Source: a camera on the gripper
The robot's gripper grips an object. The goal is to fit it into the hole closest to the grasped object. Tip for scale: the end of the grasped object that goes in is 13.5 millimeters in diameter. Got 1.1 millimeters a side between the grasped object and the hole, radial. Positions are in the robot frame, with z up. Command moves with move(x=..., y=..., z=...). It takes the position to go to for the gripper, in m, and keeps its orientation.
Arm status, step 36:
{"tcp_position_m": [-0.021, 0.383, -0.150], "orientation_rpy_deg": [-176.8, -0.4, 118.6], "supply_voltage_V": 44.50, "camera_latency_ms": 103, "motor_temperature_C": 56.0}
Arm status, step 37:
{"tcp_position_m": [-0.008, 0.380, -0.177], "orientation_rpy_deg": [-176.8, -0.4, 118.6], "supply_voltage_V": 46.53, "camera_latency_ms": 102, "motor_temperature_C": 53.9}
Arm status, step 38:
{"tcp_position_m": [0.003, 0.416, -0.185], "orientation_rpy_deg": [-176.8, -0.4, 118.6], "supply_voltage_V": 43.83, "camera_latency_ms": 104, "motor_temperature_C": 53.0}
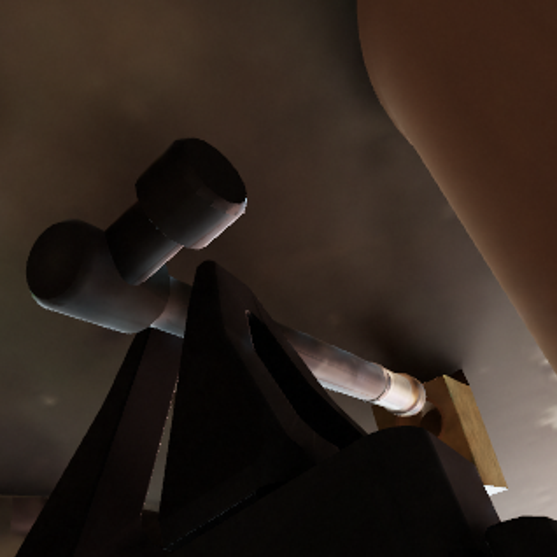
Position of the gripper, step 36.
[-0.021, 0.383, -0.150]

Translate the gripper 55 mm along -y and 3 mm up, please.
move(x=0.003, y=0.361, z=-0.182)
